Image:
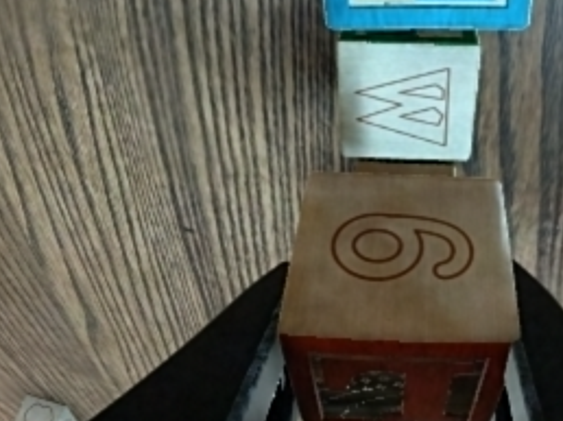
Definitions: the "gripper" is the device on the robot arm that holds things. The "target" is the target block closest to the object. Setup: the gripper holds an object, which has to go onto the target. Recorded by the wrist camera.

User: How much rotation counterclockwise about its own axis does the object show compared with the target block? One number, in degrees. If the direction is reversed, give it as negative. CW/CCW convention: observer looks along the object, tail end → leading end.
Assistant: -1
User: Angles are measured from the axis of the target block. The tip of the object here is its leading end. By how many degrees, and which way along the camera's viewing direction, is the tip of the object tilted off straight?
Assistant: 5° toward the camera
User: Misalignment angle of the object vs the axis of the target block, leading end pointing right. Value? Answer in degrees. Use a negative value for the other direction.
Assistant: 0
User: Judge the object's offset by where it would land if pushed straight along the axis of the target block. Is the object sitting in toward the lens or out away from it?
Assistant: out
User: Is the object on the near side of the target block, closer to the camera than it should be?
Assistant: No
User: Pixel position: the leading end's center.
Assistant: (401, 235)
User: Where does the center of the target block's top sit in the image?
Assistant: (406, 105)
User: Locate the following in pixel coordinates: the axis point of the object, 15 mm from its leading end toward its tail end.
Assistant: (399, 308)
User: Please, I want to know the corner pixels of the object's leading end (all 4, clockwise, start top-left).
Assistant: (307, 166), (501, 174), (478, 288), (320, 282)
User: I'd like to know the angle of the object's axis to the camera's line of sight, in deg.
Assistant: 49
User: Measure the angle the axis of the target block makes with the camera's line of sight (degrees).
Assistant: 31
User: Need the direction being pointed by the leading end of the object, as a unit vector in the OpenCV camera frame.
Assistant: [0.02, -0.62, 0.78]
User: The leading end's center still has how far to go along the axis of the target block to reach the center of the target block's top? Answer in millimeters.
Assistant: 36 mm
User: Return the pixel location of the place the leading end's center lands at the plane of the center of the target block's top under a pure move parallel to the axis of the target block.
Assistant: (406, 120)
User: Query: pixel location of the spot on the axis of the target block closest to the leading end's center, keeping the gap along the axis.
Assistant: (401, 219)
